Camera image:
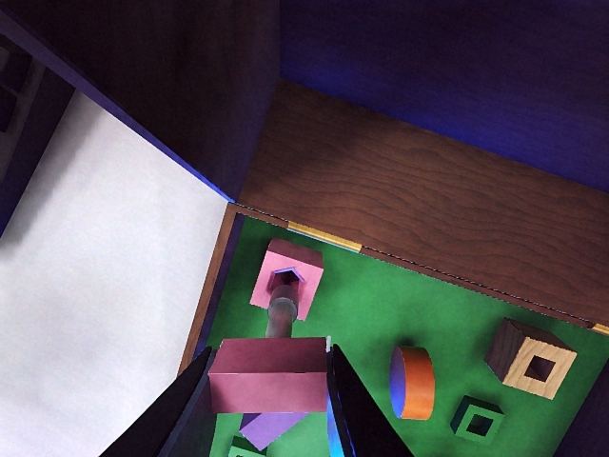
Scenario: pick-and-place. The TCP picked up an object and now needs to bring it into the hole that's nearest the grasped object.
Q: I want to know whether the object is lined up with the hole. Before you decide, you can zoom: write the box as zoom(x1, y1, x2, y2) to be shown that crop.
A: zoom(220, 230, 360, 370)
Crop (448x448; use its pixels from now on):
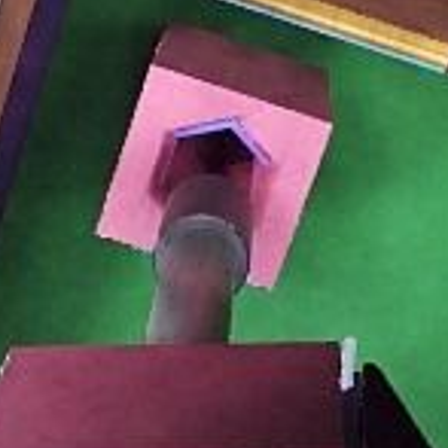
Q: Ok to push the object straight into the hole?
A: Yes. It's lined up and straight, so guide it straight in.
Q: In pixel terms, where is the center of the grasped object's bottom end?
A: (209, 215)
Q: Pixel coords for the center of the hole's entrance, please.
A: (213, 180)
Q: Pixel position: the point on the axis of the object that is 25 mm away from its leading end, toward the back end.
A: (193, 305)
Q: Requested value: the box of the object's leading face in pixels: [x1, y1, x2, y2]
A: [164, 173, 253, 257]
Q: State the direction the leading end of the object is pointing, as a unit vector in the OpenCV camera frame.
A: [0.02, -0.21, 0.98]
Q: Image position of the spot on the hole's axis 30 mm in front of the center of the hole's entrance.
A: (195, 278)
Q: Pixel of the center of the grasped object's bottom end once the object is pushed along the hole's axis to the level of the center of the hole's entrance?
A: (215, 181)
